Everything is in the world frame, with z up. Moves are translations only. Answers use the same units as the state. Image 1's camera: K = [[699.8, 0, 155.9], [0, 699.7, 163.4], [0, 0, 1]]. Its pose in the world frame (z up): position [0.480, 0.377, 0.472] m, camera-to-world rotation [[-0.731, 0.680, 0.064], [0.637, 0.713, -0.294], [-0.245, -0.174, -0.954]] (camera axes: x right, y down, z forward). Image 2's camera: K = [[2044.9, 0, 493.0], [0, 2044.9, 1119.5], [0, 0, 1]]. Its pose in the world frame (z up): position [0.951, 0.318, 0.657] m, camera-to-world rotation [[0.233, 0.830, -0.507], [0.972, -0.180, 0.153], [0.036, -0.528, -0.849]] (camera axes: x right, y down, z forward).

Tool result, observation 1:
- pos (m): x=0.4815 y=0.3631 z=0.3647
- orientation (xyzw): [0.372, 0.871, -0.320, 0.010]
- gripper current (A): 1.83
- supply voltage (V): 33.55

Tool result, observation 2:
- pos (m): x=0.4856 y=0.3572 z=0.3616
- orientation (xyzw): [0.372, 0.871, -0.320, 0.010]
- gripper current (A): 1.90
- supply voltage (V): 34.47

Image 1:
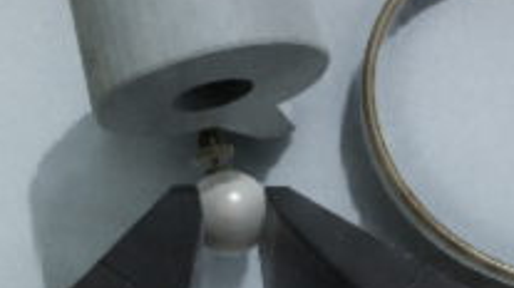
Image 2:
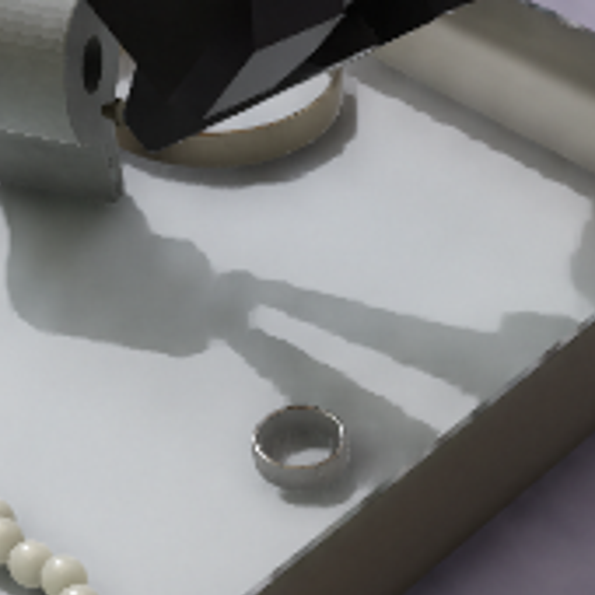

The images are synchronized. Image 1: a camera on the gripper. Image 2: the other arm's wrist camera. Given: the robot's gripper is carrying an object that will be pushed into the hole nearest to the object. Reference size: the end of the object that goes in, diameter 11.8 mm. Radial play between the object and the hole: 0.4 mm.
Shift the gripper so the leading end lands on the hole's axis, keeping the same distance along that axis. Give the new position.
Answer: x=0.4828 y=0.3587 z=0.3707

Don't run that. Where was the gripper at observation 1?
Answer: x=0.4815 y=0.3631 z=0.3647
